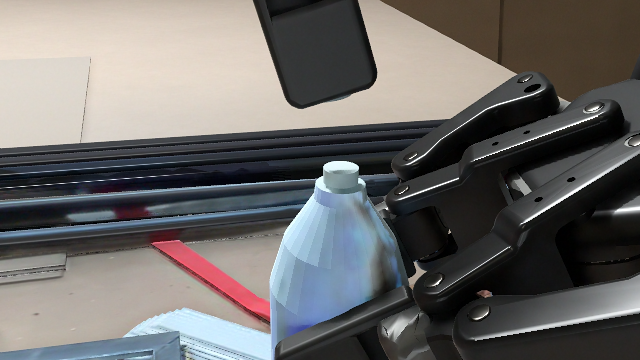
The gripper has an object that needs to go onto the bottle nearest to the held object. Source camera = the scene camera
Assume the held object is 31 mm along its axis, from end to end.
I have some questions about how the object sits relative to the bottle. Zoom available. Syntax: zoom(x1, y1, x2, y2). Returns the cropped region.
zoom(260, 60, 390, 190)
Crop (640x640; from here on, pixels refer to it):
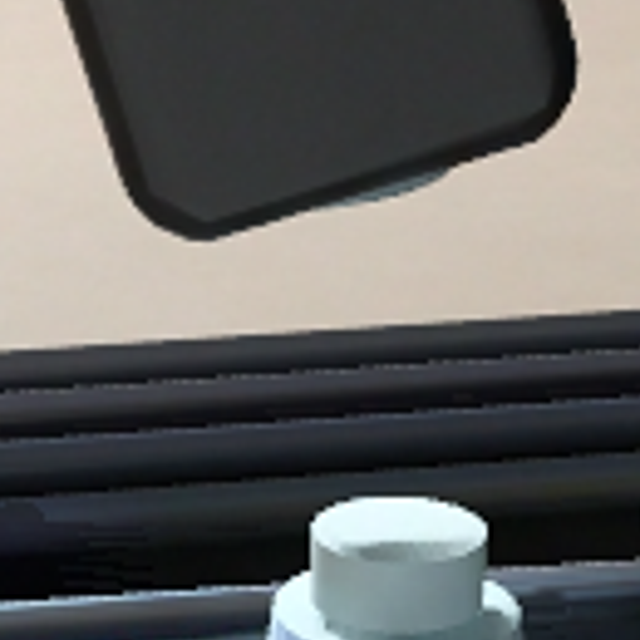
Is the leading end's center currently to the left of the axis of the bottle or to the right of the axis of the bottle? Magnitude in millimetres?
4.4 mm left
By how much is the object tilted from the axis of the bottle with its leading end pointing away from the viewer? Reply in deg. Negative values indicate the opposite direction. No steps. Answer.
-1
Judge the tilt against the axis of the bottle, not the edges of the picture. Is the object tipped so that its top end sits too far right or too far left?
left
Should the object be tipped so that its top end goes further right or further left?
right
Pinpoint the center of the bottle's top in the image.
[399, 529]
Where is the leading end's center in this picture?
[322, 174]
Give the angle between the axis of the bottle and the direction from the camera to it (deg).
68
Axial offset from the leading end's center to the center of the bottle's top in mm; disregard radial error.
18.5 mm
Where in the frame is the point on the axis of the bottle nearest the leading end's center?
[411, 180]
